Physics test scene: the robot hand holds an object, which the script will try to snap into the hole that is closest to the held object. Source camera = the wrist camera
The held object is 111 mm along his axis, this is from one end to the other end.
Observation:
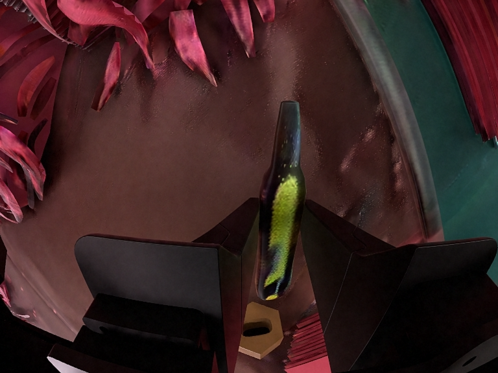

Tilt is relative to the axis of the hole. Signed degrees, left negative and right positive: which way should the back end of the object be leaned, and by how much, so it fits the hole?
-3°

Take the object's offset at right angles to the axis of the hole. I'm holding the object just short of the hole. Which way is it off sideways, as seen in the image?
Right.

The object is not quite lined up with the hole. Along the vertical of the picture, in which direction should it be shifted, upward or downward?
Downward

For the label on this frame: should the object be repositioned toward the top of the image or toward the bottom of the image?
Bottom

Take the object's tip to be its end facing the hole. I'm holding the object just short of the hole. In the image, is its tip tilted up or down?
Down

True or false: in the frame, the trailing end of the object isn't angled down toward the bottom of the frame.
True

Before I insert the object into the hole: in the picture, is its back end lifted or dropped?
Lifted
